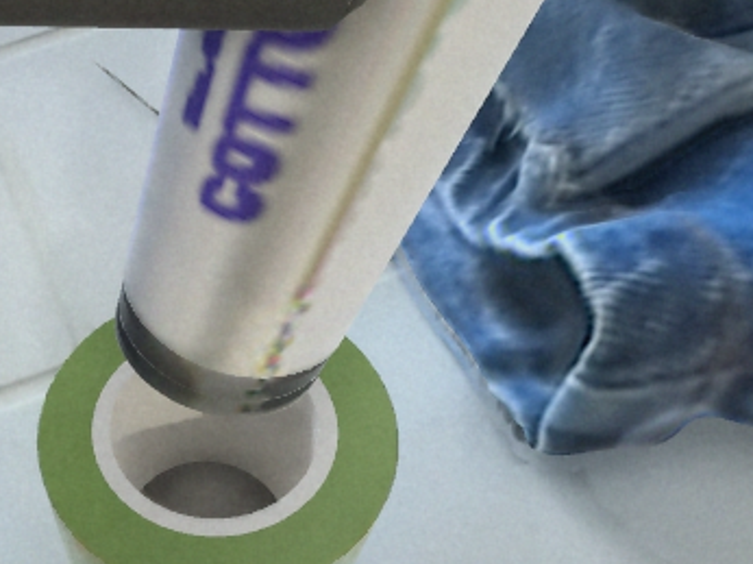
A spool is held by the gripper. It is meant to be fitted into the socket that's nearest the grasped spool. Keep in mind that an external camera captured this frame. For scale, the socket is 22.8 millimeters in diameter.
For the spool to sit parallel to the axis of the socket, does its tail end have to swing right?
No
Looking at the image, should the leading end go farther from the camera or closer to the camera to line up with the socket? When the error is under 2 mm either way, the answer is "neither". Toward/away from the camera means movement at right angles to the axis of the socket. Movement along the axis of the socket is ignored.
neither
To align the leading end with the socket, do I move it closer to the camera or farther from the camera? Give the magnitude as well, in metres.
0.0002 m closer
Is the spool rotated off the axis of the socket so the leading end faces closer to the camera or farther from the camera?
Closer
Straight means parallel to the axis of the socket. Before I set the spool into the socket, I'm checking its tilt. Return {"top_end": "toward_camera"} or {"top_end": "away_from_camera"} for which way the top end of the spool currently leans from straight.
{"top_end": "away_from_camera"}
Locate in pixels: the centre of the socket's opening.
(212, 425)
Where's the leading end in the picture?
(217, 335)
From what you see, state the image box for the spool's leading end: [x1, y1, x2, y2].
[113, 262, 320, 419]
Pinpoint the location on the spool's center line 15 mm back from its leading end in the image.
(270, 202)
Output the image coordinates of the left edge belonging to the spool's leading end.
(114, 315)
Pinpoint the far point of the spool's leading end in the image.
(219, 263)
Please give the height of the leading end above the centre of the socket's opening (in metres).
0.0158
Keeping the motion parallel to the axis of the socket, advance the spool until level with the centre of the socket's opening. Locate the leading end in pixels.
(211, 424)
